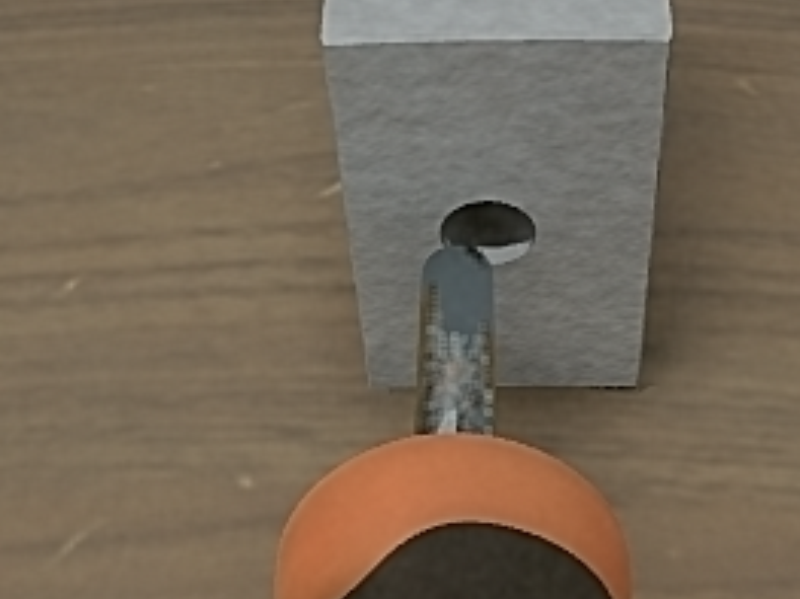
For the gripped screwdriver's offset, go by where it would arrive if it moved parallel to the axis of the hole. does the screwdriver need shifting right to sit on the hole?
yes
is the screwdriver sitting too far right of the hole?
no
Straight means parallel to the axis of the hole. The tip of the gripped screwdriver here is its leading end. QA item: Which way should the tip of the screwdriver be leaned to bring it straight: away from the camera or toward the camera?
The tip should be leaned 16° toward the camera.
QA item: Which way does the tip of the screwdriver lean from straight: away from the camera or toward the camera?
The tip leans 16° away from the camera.
